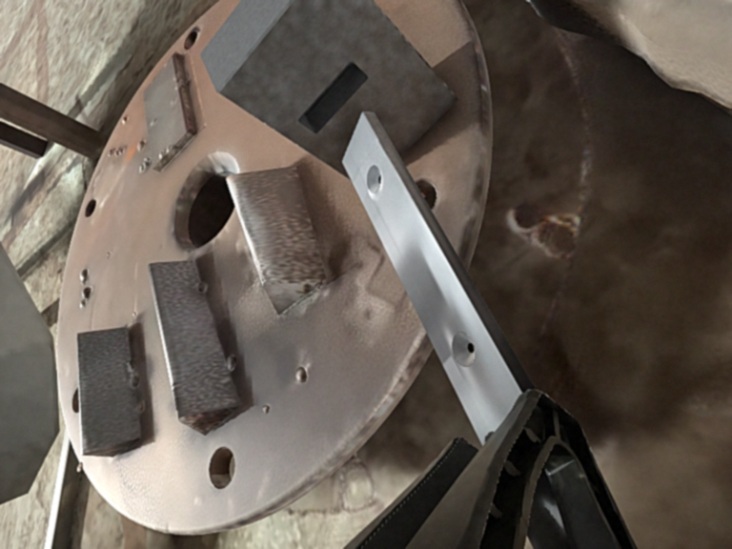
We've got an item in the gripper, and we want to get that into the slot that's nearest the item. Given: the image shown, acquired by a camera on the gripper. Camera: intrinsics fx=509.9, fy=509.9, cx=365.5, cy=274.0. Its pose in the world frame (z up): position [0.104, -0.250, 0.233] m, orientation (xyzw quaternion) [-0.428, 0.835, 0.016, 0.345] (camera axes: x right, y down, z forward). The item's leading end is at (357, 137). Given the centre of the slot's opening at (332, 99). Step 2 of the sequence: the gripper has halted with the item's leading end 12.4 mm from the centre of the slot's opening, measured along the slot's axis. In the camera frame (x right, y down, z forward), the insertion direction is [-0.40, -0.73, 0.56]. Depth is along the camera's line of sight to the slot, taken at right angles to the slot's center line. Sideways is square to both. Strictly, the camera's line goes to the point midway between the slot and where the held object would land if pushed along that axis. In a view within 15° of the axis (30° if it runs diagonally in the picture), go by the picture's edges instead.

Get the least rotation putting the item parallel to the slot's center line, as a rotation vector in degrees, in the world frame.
[0, 2, 5]
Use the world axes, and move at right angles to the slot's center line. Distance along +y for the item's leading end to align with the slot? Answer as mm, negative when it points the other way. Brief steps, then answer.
Move right ≈ 0.4 mm, along [0.00, -0.97, -0.23]
Move farther from the camera ≈ -9.1 mm, along [0.00, 0.23, -0.97]
y: 0.4 × -0.97 + -9.1 × 0.23 = -2.5 mm
Answer: -2.5
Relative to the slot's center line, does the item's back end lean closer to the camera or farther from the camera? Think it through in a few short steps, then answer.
If it were straight, the item would be seen about 42° from end-on
It's seen about 46° from end-on
Its back end leans 46 - 42 = 4° farther from the camera, so its leading end points closer to the camera
Answer: Farther
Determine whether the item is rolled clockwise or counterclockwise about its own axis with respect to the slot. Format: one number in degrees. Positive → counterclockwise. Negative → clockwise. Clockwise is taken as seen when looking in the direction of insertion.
30
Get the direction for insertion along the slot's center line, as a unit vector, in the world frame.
[1.00, 0.00, 0.00]
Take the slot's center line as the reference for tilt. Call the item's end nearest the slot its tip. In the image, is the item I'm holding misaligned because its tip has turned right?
Yes
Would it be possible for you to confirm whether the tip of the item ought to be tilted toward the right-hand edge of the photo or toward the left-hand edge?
It ought to be tilted toward the left-hand edge.
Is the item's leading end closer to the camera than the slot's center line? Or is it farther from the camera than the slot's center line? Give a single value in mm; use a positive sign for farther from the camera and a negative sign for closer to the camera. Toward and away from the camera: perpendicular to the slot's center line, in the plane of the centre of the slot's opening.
9.1
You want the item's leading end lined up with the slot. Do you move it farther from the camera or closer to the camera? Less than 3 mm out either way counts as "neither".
Closer
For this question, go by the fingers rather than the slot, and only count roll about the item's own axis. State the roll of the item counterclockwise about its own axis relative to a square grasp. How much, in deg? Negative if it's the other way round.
15
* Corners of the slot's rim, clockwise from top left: (351, 60), (369, 77), (316, 134), (296, 120)
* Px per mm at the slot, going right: 3.0
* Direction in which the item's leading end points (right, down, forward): [-0.36, -0.78, 0.51]
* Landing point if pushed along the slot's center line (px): (343, 117)
